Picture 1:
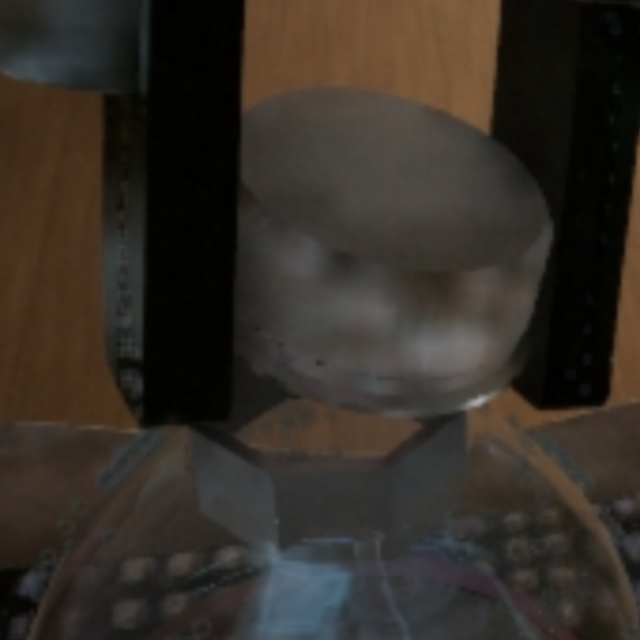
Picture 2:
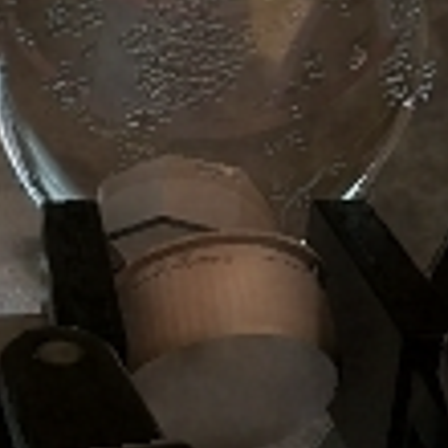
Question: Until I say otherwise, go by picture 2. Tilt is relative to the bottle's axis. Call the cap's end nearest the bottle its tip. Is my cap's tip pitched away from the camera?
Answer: No.
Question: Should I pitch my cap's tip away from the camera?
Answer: Yes.
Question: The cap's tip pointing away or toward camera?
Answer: toward
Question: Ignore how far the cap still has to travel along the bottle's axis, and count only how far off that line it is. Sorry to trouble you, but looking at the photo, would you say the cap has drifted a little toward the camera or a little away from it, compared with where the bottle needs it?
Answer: toward
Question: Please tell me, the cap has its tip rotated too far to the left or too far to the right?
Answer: Too far to the left.
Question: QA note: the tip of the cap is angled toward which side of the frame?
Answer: Left
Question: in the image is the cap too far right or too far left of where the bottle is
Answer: too far right
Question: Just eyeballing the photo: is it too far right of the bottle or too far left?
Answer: It's too far right.
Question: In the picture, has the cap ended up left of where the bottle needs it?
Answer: No
